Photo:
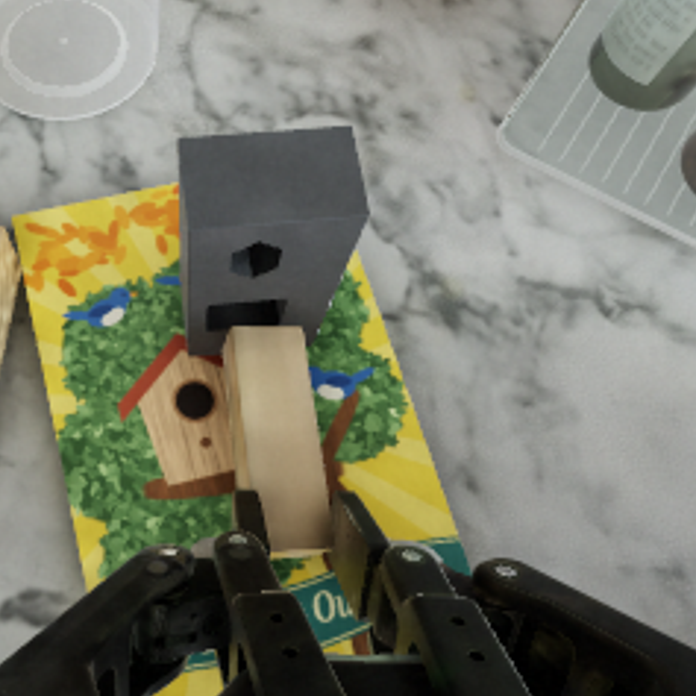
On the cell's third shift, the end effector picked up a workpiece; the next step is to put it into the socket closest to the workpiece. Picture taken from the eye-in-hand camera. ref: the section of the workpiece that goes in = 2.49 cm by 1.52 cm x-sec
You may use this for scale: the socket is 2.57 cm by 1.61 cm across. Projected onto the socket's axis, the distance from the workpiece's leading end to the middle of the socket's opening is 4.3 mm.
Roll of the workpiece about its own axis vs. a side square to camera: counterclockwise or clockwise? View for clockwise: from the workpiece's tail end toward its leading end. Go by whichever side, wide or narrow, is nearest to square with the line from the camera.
Clockwise
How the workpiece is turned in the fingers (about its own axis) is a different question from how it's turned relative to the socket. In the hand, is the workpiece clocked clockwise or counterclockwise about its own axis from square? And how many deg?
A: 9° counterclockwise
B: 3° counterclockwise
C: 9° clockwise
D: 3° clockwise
C
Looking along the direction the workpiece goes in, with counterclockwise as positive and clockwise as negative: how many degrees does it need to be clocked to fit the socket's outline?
9°
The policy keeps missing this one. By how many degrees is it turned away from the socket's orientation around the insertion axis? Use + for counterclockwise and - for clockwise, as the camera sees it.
-9°
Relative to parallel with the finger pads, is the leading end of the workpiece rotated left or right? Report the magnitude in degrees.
6° left
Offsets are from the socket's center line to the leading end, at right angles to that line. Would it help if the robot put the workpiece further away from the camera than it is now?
No
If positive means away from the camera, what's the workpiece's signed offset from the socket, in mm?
+8.4 mm
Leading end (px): (261, 337)
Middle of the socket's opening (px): (245, 315)
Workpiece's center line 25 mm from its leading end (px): (270, 405)
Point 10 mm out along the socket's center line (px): (249, 343)
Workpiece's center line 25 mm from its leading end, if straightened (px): (271, 405)
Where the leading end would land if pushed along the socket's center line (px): (259, 326)
